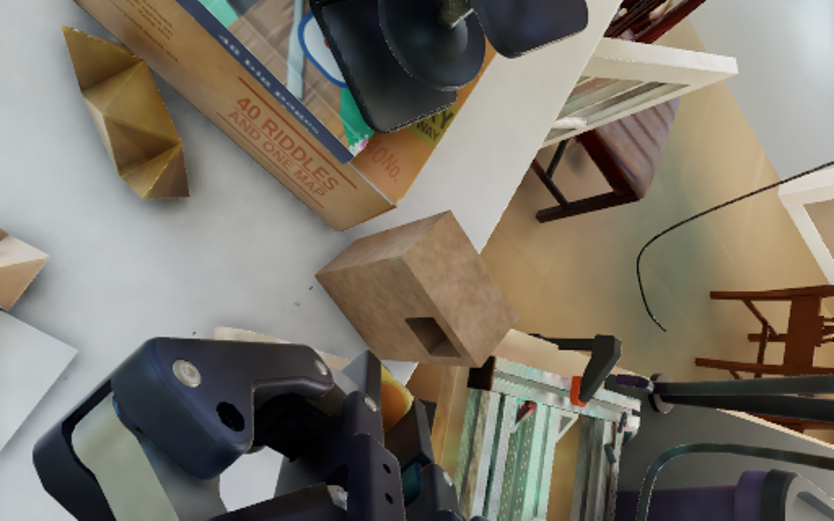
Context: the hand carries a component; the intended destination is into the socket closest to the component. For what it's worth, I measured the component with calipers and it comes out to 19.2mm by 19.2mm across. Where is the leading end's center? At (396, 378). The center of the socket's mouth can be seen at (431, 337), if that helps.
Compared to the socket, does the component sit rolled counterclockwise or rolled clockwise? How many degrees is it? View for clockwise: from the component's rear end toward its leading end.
5° counterclockwise

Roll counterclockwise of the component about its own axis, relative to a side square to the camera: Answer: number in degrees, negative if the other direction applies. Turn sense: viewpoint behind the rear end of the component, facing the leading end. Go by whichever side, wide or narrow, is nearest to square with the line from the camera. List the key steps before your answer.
Across its leading end, its midline runs from (378, 360) to (413, 396)
Square to the camera, that would run from (377, 358) to (414, 398)
So it's rolled about 21° clockwise
Answer: -21

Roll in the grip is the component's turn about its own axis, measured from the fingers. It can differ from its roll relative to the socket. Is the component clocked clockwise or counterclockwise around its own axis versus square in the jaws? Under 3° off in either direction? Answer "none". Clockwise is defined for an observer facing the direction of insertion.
none

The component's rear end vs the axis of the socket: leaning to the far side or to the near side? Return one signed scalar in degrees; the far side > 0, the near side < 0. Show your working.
If it were straight, the component would be seen about 70° from end-on
It's seen about 93° from end-on
Its rear end leans 93 - 70 = 23° to the far side, so its leading end points to the near side
Answer: 23

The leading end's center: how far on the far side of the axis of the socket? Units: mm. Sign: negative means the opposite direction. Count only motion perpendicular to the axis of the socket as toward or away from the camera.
-5.3

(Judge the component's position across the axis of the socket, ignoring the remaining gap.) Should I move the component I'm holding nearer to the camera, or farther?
I should move it farther.
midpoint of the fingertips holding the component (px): (373, 396)
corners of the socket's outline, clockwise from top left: (403, 318), (433, 316), (462, 357), (430, 355)
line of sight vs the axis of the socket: 64°
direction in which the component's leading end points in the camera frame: [0.72, -0.68, 0.14]
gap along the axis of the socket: 24.2 mm
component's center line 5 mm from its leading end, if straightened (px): (387, 388)
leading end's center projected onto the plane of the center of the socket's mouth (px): (436, 333)
